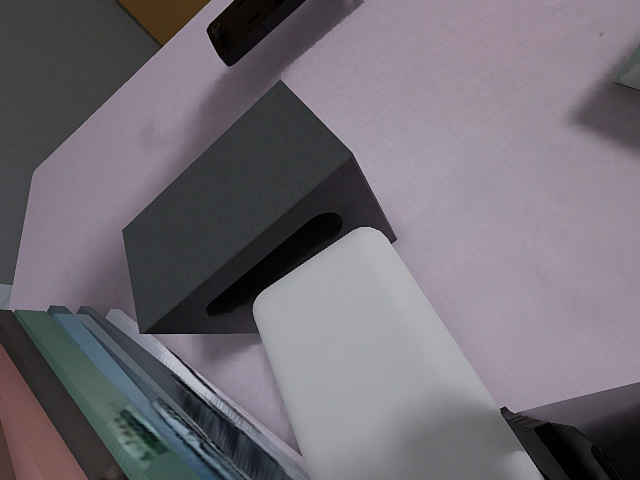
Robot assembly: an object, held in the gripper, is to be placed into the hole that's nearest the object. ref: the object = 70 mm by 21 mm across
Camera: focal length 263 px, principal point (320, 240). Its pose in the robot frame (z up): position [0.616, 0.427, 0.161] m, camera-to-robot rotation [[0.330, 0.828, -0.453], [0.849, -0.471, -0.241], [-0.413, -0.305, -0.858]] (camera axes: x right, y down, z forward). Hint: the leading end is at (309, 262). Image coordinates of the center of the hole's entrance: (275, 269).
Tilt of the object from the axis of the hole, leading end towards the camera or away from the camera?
towards

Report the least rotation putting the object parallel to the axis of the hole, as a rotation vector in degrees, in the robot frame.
[1, -4, 7]

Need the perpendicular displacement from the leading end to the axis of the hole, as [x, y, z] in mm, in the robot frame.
[2.4, -12.2, 8.6]

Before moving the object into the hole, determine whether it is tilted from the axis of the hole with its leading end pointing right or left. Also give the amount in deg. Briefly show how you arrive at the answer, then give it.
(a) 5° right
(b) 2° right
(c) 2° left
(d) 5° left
Leading end at (309, 262)
50 mm back along its center line: (363, 373)
If it were straight, that would be at (373, 367)
The difference has a component of 11.3 px left
At about 2.71 px/mm, that's 11.3 / 2.71 = 4.2 mm
Its tail end leans asin(4.2 / 50) = 5° that way, so its leading end points right
So: a

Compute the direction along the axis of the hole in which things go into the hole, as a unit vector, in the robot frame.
[-0.98, -0.19, 0.00]

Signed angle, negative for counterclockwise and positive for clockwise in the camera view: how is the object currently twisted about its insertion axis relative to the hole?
-3°

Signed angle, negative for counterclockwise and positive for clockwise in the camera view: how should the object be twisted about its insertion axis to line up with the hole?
3°

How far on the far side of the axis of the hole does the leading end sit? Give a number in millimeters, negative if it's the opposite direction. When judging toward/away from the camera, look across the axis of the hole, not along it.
4.1

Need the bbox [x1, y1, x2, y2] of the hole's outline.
[206, 212, 342, 317]

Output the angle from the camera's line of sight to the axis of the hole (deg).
61°

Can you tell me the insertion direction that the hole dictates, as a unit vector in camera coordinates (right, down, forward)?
[-0.49, -0.72, 0.49]

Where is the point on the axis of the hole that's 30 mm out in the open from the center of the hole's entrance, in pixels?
(306, 329)

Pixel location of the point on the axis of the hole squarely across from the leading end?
(278, 274)

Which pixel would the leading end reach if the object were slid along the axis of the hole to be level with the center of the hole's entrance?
(305, 256)

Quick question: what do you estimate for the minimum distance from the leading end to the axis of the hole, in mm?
15.1 mm
